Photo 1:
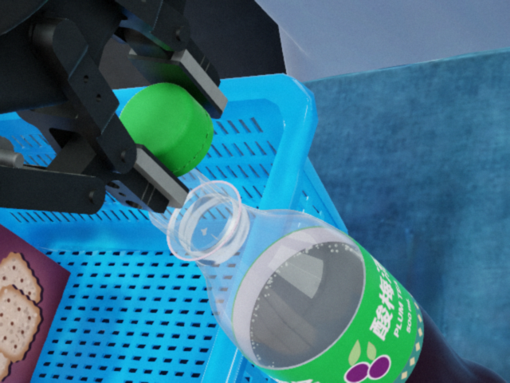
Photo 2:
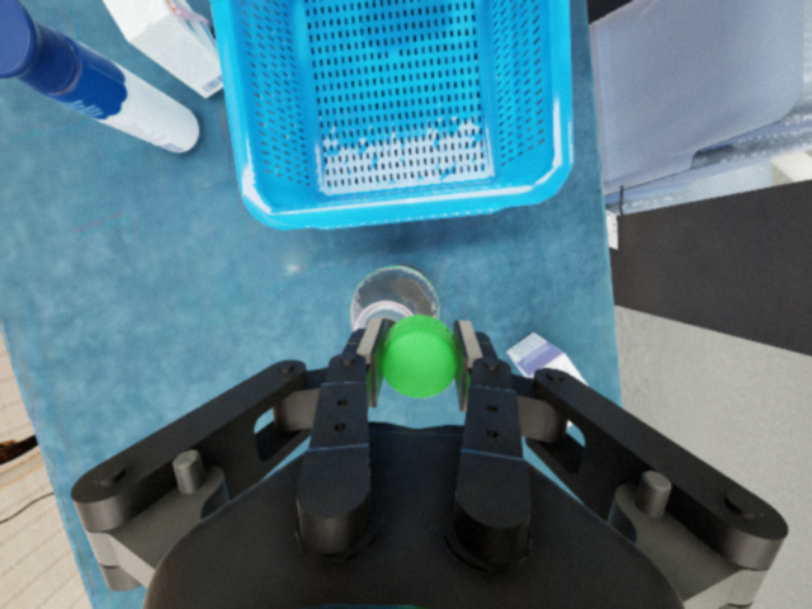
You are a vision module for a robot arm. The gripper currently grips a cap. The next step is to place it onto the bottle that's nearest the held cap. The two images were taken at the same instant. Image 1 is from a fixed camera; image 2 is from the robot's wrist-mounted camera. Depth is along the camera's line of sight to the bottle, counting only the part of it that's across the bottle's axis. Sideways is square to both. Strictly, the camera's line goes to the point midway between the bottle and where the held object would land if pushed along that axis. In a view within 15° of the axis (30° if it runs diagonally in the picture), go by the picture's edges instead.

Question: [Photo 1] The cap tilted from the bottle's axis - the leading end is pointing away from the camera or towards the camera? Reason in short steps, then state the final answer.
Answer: Leading end at (174, 141)
10 mm back along its center line: (161, 127)
If it were straight, that would be at (157, 126)
The difference has a component of 3.2 px towards the camera
At about 1.76 px/mm, that's 3.2 / 1.76 = 1.8 mm
Its tail end leans asin(1.8 / 10) = 10° that way, so its leading end points away from the camera
So: away
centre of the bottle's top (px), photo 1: (176, 197)
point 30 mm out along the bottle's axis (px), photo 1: (123, 155)
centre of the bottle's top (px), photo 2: (383, 341)
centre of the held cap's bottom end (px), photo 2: (419, 347)
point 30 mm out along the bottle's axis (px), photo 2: (376, 360)
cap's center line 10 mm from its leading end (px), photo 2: (419, 358)
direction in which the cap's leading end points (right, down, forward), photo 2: [0.06, -0.33, 0.94]
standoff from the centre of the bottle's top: 11.3 mm
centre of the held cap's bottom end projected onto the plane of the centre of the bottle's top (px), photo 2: (419, 341)
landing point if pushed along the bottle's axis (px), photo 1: (193, 157)
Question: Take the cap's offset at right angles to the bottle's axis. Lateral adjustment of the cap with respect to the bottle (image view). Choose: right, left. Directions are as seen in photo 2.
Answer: Left
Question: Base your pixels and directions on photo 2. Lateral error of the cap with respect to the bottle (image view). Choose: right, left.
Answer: Right
